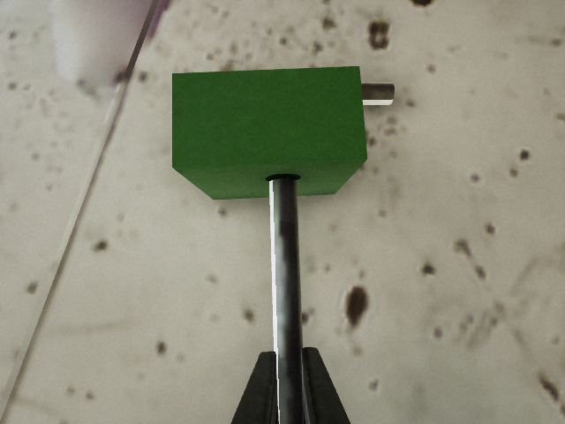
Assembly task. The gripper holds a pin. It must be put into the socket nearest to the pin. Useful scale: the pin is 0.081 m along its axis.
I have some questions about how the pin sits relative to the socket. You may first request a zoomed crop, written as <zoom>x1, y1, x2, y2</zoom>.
<zoom>240, 130, 370, 260</zoom>
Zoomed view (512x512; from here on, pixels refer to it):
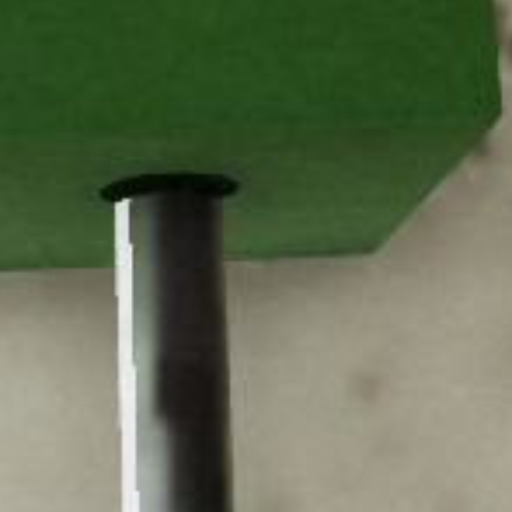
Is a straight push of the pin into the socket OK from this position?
Yes. It's lined up and straight, so guide it straight in.
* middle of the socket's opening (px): (169, 191)
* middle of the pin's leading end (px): (169, 205)
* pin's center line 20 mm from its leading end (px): (177, 445)
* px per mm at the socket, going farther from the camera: 2.9
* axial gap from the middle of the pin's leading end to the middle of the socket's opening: 1.1 mm
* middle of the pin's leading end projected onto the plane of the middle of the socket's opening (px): (168, 192)
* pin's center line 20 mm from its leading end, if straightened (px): (180, 445)
